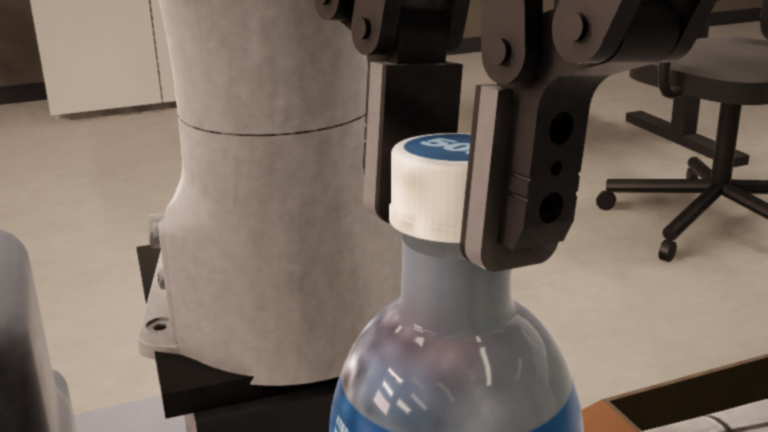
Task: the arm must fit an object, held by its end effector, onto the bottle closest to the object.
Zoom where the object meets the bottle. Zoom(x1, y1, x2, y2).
zoom(350, 120, 540, 310)
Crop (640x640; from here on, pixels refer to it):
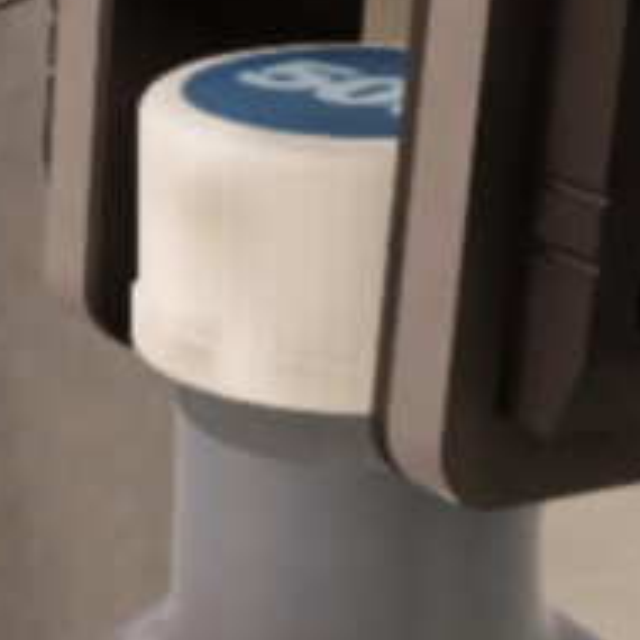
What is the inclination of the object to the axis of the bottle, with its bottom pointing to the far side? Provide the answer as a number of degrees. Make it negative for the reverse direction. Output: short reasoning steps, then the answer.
If it were straight, the object would be seen about 67° from end-on
It's seen about 71° from end-on
Its tail end leans 71 - 67 = 4° to the far side, so its bottom points to the near side
Final answer: -4
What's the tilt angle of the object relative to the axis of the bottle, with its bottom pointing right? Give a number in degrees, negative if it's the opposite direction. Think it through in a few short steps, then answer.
Bottom at (362, 336)
10 mm back along its center line: (366, 194)
If it were straight, that would be at (363, 197)
The difference has a component of 2.3 px right
At about 15.13 px/mm, that's 2.3 / 15.13 = 0.2 mm
Its tail end leans asin(0.2 / 10) = 1° that way, so its bottom points left
Final answer: -1
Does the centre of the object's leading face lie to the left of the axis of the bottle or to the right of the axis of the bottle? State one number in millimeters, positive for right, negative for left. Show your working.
Bottom at (362, 336), bottle at (358, 388)
Gap along the axis ≈ 3.7 mm
Pushed straight on, it lands at (362, 386)
Its miss has a component of 3.2 px right
Scale that way ≈ 14.76 px/mm
Offset = 3.2 / 14.76 = 0.2 mm
Final answer: 0.2
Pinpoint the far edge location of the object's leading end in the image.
(362, 268)
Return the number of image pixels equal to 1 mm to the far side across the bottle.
6.0
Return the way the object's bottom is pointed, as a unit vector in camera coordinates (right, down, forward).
[0.00, 0.95, 0.32]
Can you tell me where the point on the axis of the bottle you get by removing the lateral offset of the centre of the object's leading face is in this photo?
(359, 338)
